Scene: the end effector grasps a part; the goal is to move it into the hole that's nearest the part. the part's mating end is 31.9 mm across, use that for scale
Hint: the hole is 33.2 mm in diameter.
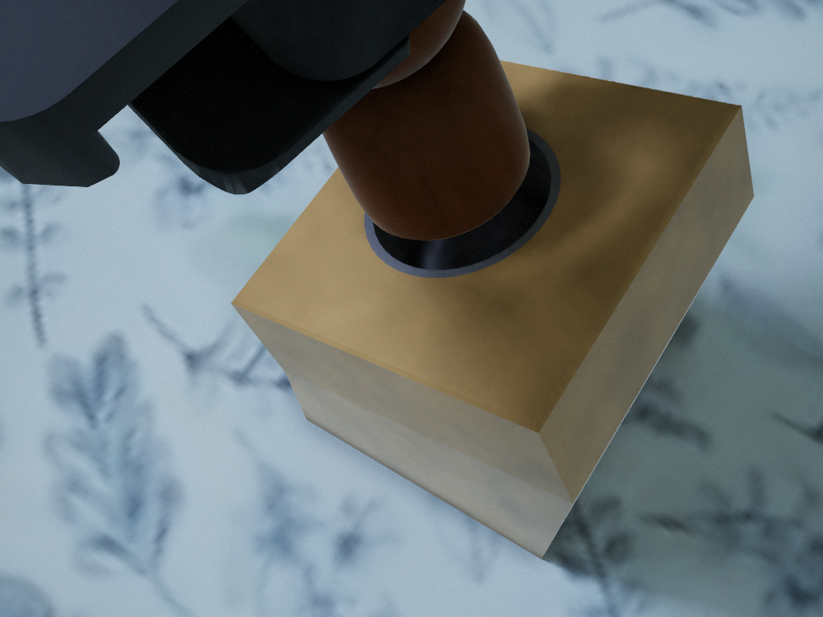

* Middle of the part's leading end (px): (448, 178)
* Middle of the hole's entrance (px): (459, 195)
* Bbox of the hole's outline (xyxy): [373, 128, 550, 269]
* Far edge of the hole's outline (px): (434, 140)
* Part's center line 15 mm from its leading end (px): (420, 118)
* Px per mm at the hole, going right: 5.6
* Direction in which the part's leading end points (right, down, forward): [0.34, 0.58, 0.74]
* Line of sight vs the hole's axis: 46°
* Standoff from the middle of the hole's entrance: 3.4 mm
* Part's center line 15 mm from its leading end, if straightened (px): (420, 118)
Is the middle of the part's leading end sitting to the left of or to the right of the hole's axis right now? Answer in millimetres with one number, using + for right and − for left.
-0.6
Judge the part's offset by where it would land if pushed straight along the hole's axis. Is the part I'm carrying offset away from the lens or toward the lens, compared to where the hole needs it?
It's offset away from the lens.
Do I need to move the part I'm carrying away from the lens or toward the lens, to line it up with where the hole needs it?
I need to move it toward the lens.
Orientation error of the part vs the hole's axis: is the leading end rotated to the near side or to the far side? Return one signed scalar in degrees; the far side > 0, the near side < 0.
0
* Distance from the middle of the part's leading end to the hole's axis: 1.8 mm
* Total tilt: 0°
